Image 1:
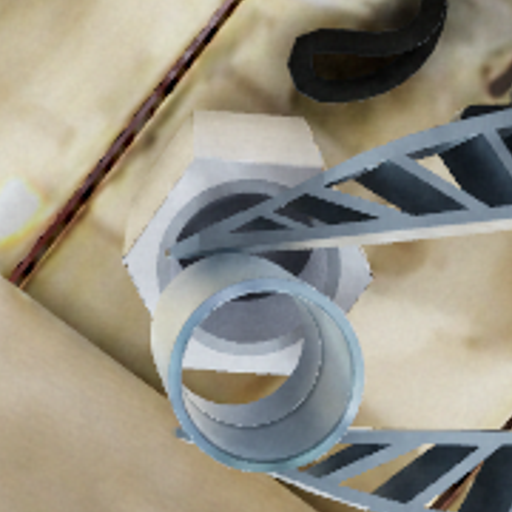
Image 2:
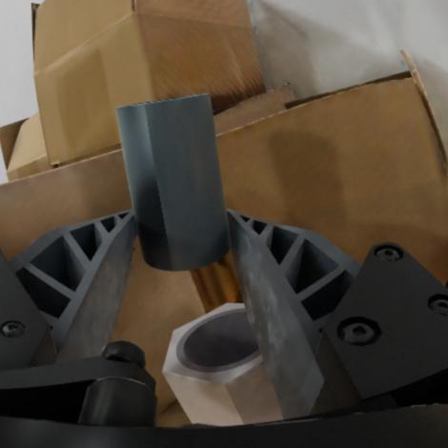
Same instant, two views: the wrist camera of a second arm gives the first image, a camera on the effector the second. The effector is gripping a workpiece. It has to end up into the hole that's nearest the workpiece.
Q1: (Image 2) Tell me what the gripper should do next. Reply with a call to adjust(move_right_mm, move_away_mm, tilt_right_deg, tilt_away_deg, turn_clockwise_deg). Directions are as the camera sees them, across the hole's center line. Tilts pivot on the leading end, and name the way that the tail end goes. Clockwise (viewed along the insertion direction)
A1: adjust(1.2, -4.2, -10, 6, 0)
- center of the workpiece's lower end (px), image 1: (232, 334)
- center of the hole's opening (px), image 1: (248, 269)
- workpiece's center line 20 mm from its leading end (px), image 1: (245, 350)
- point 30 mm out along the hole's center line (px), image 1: (254, 315)
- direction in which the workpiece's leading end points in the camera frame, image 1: [-0.07, -0.12, 0.99]
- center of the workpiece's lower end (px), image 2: (186, 250)
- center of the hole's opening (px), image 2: (226, 337)
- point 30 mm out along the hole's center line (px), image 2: (197, 266)
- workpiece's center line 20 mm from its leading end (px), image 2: (177, 191)
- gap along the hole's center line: 35.0 mm
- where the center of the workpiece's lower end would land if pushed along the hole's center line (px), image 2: (220, 332)
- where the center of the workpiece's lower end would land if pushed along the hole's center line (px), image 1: (227, 278)
